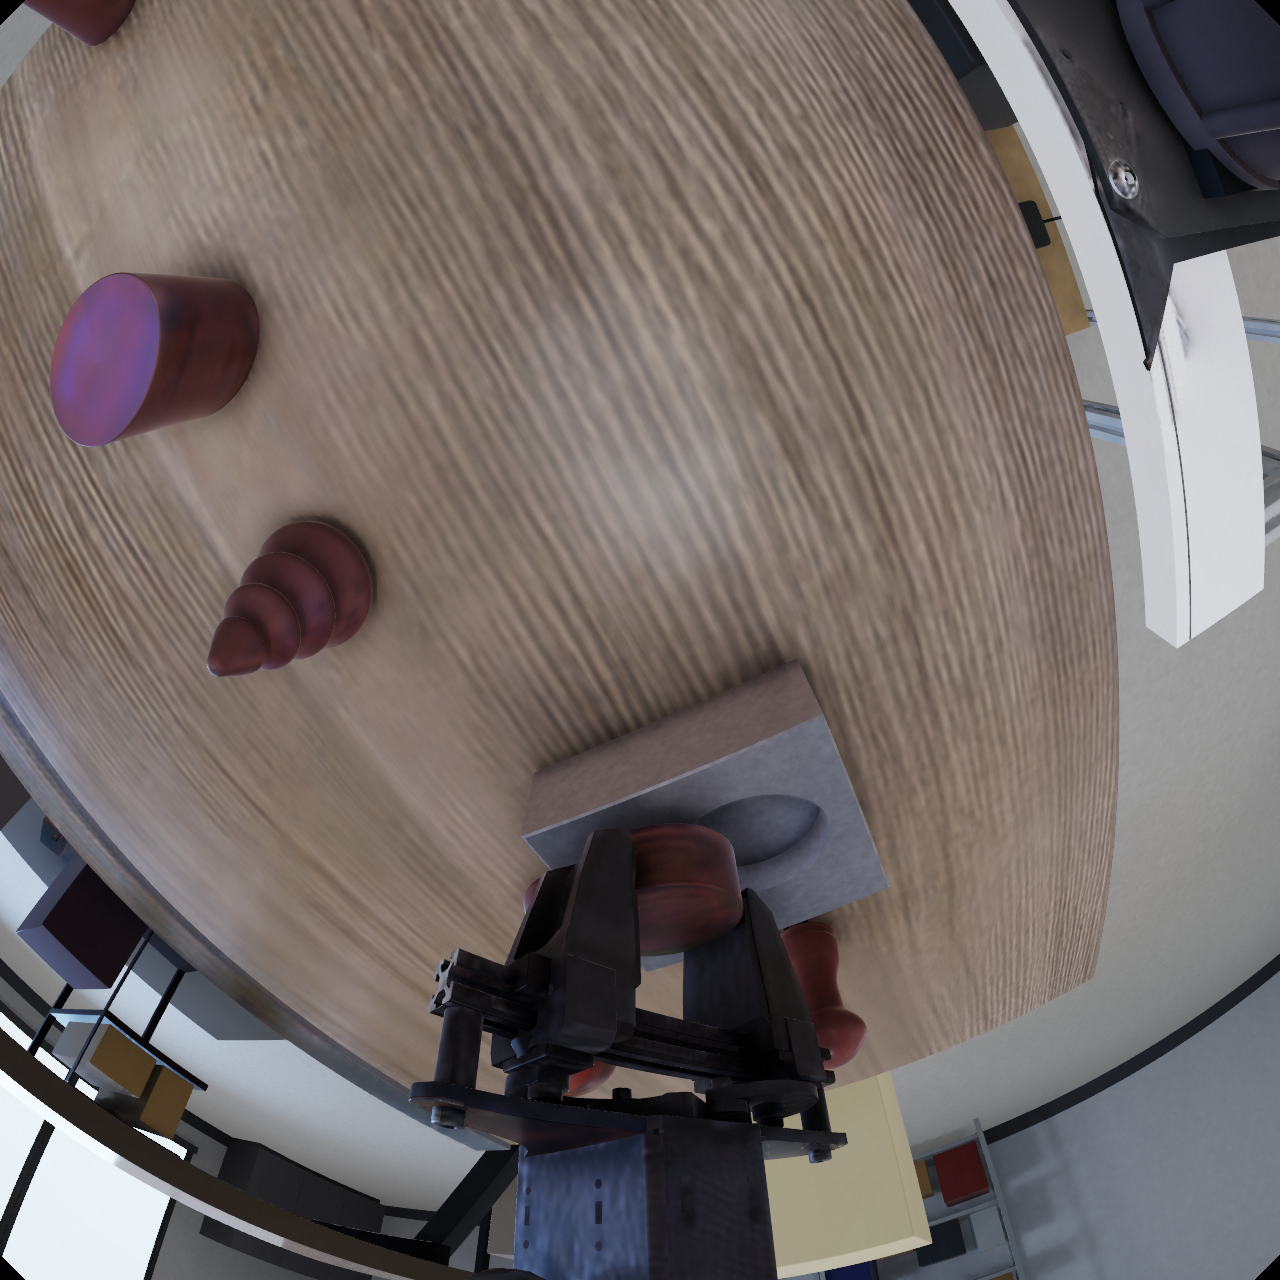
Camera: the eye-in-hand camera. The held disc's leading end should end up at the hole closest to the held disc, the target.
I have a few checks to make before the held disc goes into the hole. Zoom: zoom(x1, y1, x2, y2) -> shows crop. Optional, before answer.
zoom(260, 470, 860, 1070)
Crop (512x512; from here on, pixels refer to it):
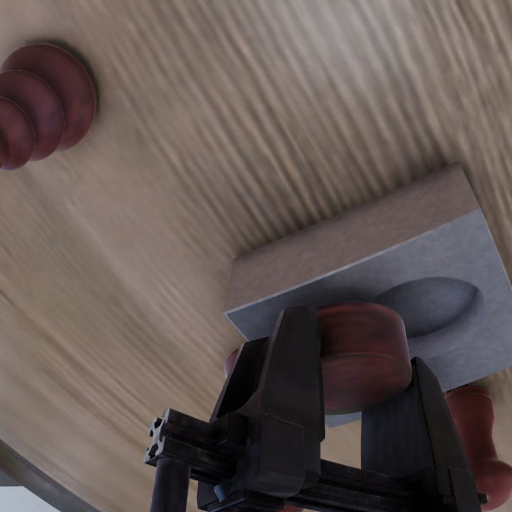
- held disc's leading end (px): [338, 337]
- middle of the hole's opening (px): [419, 323]
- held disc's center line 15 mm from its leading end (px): [340, 379]
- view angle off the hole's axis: 46.6 deg
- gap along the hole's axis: 3.8 mm
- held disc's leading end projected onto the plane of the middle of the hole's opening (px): [337, 328]
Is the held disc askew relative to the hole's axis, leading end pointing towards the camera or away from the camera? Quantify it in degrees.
towards, 7.2 deg
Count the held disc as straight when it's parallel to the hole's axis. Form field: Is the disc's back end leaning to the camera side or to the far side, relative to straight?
The back end leans 7.2° to the far side.
